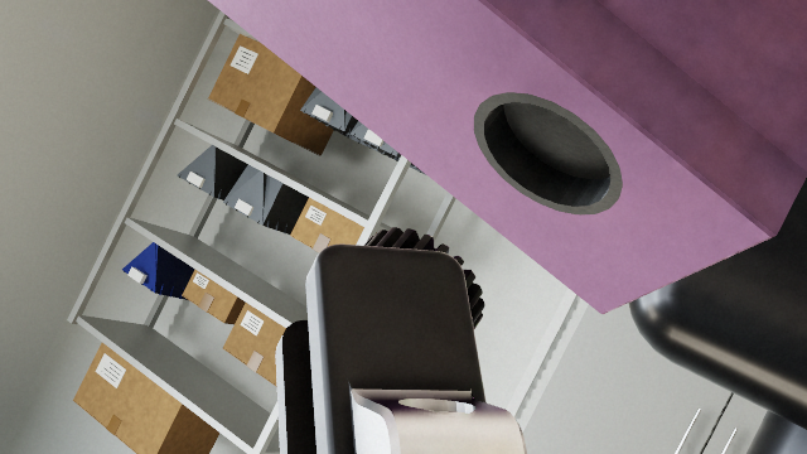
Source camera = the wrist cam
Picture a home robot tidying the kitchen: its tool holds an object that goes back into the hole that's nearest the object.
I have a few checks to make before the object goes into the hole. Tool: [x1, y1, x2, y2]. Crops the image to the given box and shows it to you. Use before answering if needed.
[300, 0, 740, 440]
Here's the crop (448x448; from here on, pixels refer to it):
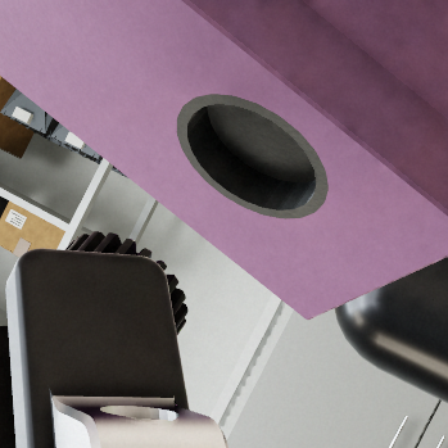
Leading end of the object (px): (126, 285)
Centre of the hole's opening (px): (249, 159)
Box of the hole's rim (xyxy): [187, 104, 316, 210]
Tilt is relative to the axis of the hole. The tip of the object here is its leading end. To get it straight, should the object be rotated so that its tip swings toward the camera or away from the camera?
Toward the camera
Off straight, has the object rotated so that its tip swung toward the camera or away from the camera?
Away from the camera
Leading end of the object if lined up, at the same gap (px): (148, 302)
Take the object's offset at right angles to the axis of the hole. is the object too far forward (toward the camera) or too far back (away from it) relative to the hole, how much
too far forward, 0.7 mm
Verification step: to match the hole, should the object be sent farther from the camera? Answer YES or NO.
YES
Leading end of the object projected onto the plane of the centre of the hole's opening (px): (229, 142)
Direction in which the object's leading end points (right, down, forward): [0.50, -0.61, 0.62]
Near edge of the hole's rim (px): (275, 124)
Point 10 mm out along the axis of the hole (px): (220, 200)
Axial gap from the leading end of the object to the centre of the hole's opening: 3.26 cm
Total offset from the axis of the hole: 0.45 cm
